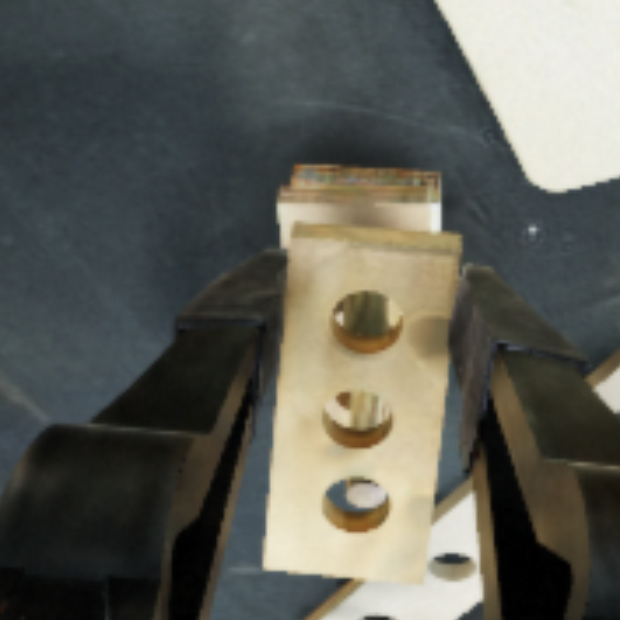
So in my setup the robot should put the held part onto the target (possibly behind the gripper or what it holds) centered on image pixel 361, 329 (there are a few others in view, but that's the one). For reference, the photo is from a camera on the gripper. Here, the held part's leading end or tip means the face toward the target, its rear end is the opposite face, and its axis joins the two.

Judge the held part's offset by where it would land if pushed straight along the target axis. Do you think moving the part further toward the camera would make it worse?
Yes
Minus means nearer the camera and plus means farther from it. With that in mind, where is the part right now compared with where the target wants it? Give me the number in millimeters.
-14.1 mm
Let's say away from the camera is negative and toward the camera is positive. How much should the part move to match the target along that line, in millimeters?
-14.1 mm
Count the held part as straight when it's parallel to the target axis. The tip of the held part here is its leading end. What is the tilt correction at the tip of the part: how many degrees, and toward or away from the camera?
14.7° toward the camera
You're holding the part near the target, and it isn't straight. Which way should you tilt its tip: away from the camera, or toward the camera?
toward
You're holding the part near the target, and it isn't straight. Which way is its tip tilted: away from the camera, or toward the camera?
away
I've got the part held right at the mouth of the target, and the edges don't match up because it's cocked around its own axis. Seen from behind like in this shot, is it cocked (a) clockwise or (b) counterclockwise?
a
